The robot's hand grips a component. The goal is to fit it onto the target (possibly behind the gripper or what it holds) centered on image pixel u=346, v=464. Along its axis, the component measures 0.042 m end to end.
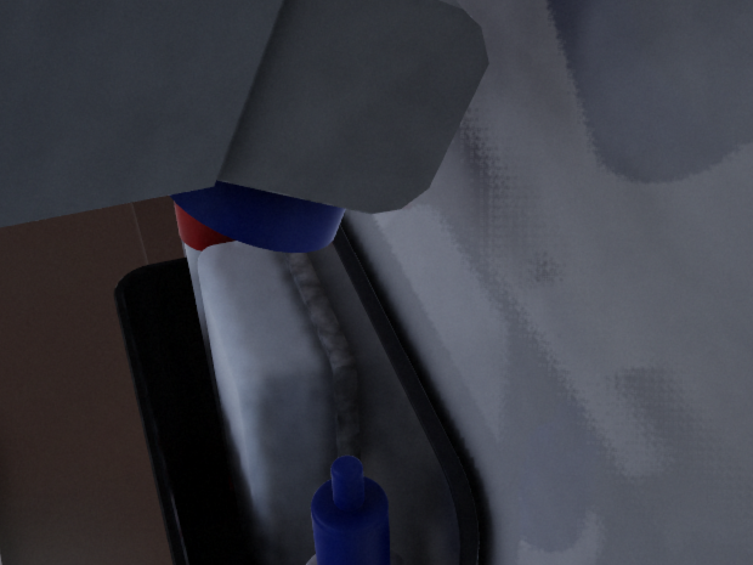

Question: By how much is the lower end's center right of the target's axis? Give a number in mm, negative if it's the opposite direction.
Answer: -8.4

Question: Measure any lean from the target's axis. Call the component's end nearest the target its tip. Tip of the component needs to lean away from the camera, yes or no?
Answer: Yes

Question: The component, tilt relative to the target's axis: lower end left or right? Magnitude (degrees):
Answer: 23.9° left

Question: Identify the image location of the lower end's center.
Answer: (250, 199)

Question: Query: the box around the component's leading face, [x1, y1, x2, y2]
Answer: [160, 150, 335, 252]

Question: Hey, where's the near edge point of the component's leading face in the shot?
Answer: (255, 247)

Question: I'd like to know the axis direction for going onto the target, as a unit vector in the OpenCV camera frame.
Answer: [-0.02, 0.71, 0.70]

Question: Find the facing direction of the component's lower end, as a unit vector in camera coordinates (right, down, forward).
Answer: [-0.40, 0.75, 0.53]

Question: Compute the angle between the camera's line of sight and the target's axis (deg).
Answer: 41.4

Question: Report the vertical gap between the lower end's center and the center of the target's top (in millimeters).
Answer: 43.1

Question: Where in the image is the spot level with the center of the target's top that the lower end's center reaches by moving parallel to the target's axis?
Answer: (284, 471)
